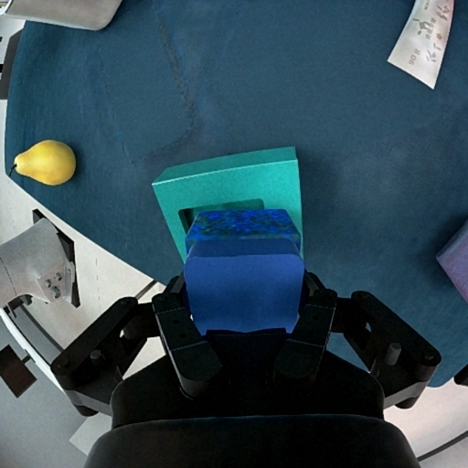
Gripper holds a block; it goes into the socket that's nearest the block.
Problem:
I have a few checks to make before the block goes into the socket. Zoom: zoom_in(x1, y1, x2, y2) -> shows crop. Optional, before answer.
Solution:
zoom_in(90, 120, 330, 360)
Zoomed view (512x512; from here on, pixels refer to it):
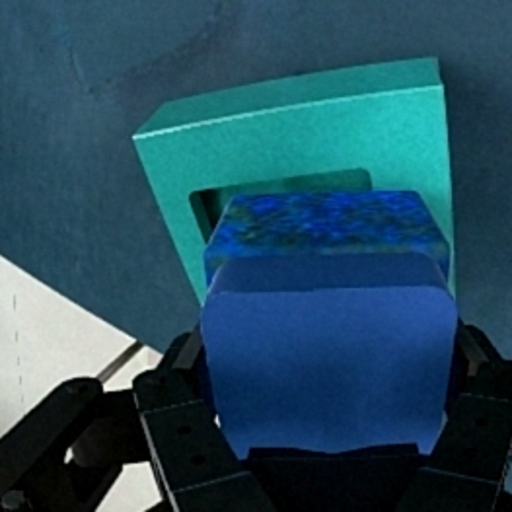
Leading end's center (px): [327, 278]
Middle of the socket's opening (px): [293, 255]
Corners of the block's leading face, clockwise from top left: [227, 194], [421, 189], [411, 349], [245, 353]
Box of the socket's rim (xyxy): [185, 166, 389, 322]
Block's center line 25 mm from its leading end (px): [328, 316]
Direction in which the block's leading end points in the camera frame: [0.02, -0.41, 0.91]
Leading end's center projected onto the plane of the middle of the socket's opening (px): [329, 259]
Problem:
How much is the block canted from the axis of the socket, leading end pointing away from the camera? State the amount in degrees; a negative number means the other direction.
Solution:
12
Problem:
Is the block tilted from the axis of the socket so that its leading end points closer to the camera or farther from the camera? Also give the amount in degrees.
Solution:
12 deg farther
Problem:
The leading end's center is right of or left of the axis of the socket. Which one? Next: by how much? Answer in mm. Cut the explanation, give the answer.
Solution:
13.2 mm right
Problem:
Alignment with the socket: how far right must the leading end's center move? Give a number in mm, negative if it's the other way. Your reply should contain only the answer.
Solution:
-13.2
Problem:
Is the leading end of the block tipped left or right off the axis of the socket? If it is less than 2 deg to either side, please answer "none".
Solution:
Left
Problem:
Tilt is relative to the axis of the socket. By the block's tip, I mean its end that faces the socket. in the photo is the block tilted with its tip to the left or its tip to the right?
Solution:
left
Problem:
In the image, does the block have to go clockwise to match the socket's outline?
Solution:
No.
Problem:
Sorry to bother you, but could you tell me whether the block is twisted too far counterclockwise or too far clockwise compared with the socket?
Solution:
Clockwise
